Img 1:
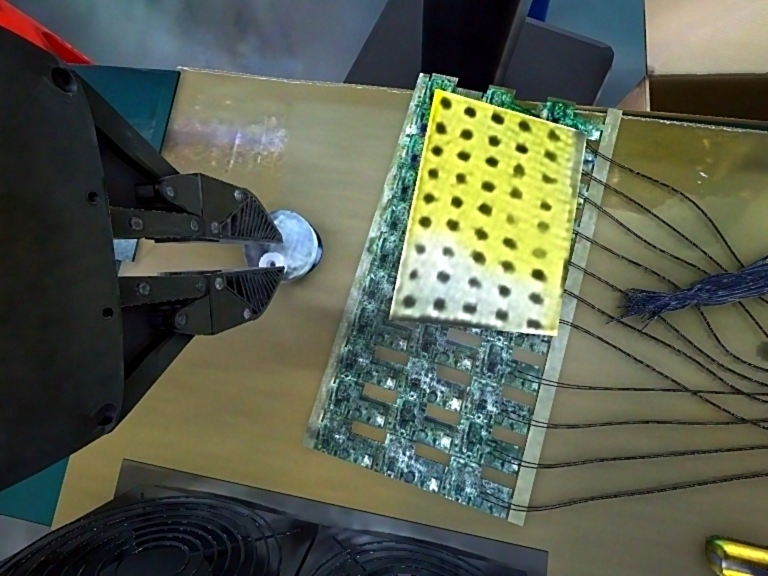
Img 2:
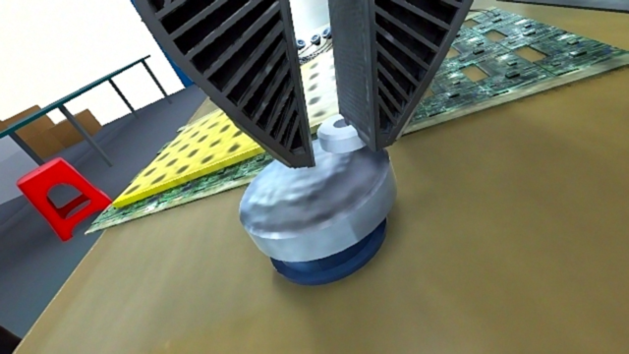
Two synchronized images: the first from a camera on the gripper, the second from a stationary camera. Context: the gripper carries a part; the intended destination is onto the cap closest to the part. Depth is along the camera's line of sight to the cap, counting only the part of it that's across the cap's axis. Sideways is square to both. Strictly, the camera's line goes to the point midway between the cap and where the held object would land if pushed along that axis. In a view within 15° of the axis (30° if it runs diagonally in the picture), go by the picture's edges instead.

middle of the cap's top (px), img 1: [277, 244]
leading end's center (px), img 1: [274, 265]
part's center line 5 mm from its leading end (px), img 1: [271, 264]
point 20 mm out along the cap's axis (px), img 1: [263, 235]
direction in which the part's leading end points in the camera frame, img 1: [0.10, 0.02, 0.99]
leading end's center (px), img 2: [347, 138]
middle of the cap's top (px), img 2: [309, 176]
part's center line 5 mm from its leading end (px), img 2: [343, 122]
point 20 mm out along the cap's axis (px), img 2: [279, 115]
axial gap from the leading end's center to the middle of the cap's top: 5.1 mm
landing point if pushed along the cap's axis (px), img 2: [353, 153]
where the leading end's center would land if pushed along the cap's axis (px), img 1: [278, 267]

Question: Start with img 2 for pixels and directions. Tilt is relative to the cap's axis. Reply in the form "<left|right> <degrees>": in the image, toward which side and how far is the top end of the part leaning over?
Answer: right 7

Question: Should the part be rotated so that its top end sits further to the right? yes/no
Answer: no

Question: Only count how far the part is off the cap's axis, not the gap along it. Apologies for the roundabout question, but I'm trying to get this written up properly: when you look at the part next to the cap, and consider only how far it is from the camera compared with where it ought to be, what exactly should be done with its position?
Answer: Move it closer to the camera

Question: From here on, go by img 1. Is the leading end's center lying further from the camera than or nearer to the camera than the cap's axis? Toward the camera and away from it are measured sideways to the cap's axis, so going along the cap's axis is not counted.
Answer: nearer

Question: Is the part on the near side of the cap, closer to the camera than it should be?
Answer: Yes

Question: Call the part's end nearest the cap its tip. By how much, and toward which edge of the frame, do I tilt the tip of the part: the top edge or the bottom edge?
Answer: 6° toward the bottom edge

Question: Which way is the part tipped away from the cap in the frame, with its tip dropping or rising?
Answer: rising
